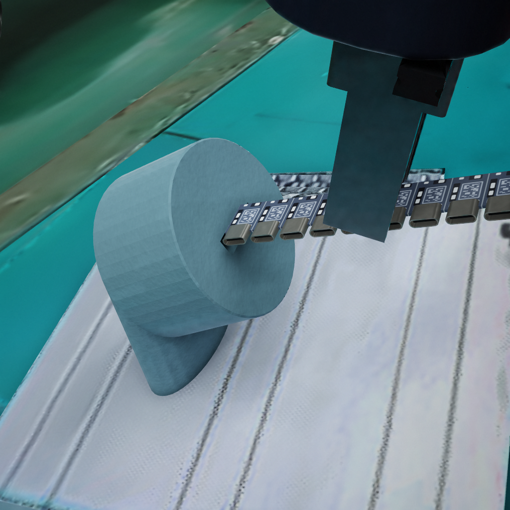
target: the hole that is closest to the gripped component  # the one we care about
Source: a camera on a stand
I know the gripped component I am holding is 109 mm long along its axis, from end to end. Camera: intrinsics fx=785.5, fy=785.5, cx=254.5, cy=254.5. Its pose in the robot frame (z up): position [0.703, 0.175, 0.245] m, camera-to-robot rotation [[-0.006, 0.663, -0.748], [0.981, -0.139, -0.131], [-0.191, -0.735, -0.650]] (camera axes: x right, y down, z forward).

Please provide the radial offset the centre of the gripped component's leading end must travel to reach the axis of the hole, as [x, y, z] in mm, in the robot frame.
[-3.4, 3.1, -3.8]

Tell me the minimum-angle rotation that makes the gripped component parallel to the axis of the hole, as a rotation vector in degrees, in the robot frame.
[12, -4, 0]

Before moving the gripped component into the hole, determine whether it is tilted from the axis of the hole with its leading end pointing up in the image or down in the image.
Up

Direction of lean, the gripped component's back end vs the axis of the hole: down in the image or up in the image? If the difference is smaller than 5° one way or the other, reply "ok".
Down

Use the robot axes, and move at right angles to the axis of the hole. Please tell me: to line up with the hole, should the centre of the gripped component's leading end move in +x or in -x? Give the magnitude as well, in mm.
3.4 mm -x

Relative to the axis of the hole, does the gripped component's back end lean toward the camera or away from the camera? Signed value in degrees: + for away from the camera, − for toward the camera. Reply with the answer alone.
6

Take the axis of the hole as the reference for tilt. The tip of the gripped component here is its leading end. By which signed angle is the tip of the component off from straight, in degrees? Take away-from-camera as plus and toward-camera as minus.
-6°

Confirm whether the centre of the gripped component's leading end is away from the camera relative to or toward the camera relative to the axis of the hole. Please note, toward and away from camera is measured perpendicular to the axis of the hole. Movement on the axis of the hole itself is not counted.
Toward

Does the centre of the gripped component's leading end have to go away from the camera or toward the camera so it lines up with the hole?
Away
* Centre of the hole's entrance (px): (238, 226)
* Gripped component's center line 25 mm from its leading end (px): (294, 216)
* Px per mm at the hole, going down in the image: 2.8
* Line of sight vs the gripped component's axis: 58°
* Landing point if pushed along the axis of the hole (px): (226, 225)
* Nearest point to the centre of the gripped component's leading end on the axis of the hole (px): (242, 224)
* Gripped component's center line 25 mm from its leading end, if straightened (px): (287, 203)
